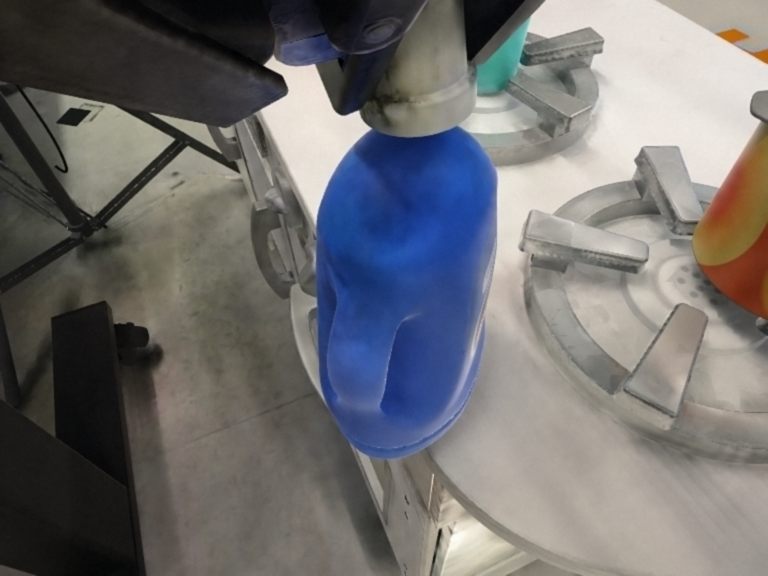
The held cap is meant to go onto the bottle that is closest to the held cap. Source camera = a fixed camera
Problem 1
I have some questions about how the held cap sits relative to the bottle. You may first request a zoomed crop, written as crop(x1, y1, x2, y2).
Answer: crop(320, 0, 560, 240)
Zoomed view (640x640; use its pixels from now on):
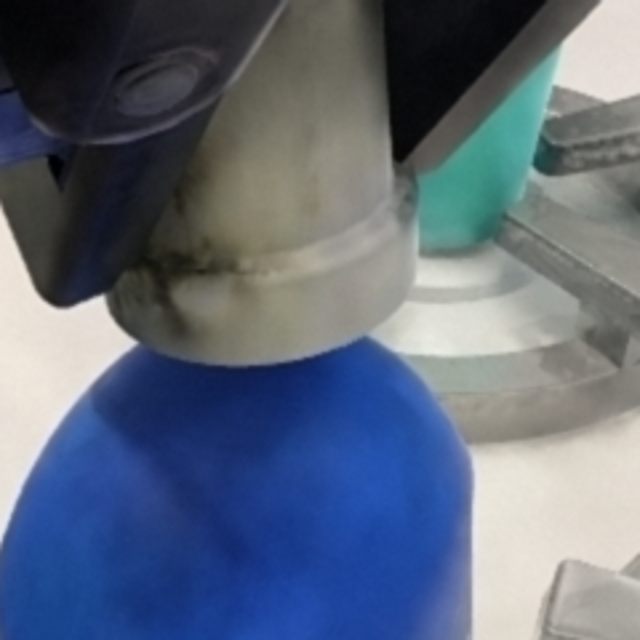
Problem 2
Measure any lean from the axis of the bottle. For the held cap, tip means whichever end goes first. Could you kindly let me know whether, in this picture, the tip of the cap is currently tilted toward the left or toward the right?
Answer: The tip is tilted toward the right.
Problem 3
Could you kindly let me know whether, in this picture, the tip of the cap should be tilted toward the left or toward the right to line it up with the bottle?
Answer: The tip should be tilted toward the left.
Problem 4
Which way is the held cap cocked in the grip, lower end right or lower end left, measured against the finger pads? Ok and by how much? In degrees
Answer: 1° left
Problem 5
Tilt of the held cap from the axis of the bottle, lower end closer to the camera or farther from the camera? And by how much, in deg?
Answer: 2° closer
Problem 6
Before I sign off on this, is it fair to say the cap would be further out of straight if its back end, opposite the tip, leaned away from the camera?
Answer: Yes
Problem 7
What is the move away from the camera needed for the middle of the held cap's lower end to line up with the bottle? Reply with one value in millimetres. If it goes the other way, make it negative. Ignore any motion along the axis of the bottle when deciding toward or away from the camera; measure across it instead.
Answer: -6
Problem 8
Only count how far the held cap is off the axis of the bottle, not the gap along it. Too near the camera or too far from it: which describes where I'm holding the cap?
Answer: Too far from it.
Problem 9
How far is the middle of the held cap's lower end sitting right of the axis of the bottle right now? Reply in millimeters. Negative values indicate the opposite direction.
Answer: 2
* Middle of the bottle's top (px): [231, 373]
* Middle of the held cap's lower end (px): [259, 278]
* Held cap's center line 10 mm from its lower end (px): [250, 159]
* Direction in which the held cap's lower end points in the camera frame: [0.12, 0.65, 0.75]
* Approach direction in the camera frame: [0.03, 0.62, 0.78]
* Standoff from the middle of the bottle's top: 5 mm
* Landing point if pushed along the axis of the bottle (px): [258, 329]
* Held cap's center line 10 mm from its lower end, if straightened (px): [262, 161]
